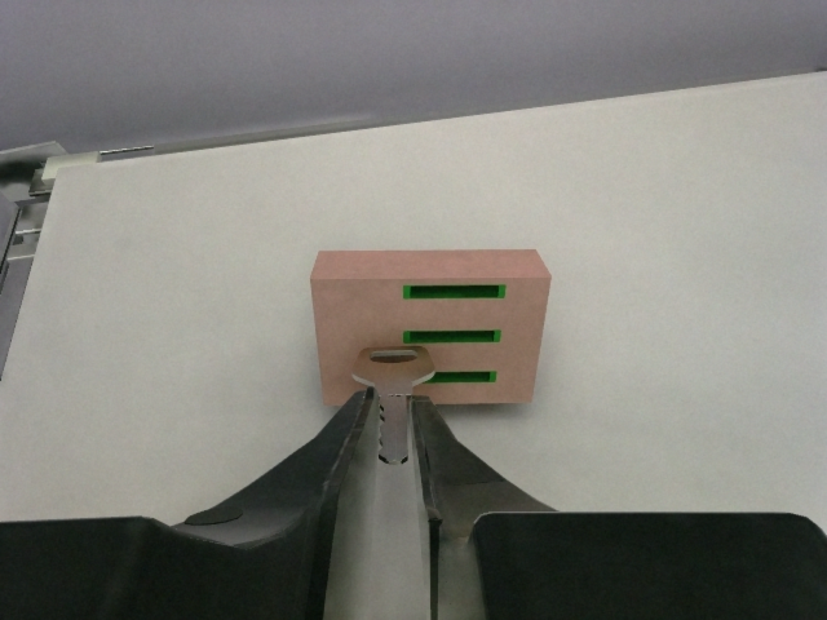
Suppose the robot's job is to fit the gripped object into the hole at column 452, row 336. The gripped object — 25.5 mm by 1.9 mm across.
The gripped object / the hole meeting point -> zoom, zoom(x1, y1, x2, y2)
zoom(240, 250, 580, 590)
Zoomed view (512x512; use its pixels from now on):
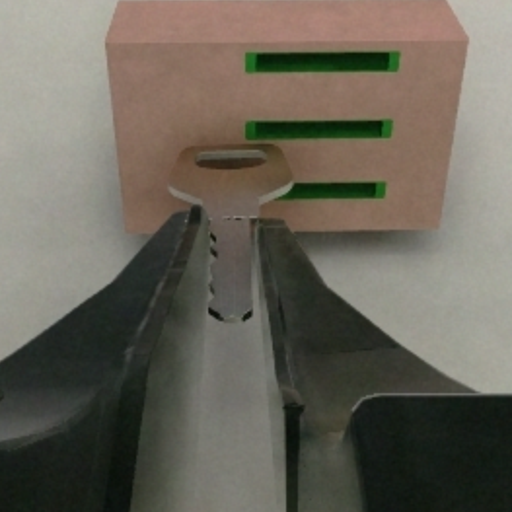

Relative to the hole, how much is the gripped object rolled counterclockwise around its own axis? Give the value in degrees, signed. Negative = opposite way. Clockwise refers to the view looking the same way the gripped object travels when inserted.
+1

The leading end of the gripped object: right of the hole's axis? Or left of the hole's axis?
Left

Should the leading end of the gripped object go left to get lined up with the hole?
No

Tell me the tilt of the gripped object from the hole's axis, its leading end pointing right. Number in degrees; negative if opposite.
0

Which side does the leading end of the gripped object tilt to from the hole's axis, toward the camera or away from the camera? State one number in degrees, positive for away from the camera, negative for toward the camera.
+1

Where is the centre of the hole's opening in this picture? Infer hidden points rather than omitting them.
[319, 129]

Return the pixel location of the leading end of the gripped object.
[231, 147]

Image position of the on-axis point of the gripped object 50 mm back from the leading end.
[229, 319]

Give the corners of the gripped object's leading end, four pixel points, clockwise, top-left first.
[183, 145], [278, 142], [278, 149], [183, 152]

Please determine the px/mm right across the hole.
4.6

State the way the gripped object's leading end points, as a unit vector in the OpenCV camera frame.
[-0.03, -0.48, 0.88]

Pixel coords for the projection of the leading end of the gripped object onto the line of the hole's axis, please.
[320, 137]
